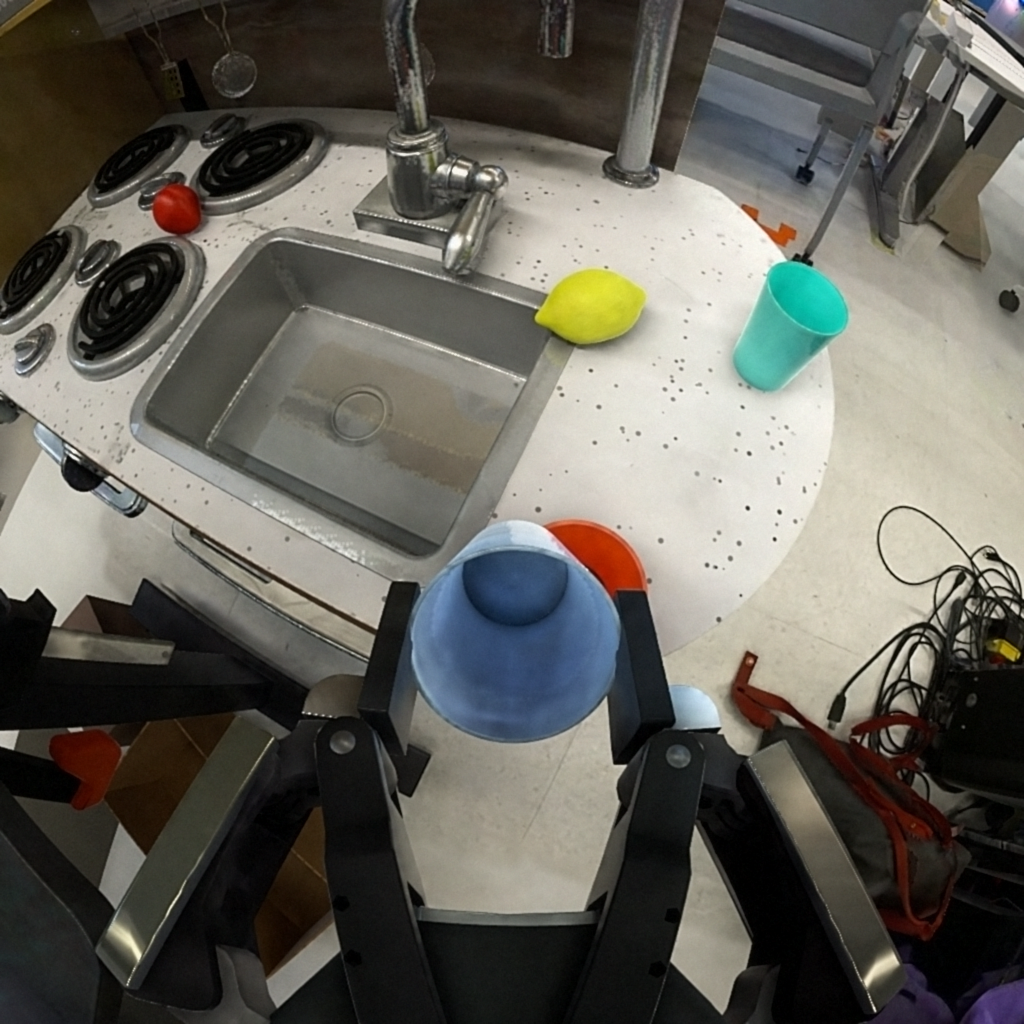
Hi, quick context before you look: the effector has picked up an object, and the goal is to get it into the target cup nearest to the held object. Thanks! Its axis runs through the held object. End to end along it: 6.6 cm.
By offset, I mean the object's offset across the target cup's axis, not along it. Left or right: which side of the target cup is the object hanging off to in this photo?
left
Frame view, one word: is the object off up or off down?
up
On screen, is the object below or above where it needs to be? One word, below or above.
above
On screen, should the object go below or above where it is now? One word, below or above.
below
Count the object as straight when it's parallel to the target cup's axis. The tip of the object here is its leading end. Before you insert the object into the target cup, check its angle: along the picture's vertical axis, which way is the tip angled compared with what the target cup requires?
Up
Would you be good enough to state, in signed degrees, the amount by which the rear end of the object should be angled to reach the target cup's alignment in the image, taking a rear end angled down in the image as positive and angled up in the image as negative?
-25°
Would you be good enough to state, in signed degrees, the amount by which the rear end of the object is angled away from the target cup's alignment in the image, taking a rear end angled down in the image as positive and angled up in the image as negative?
+25°
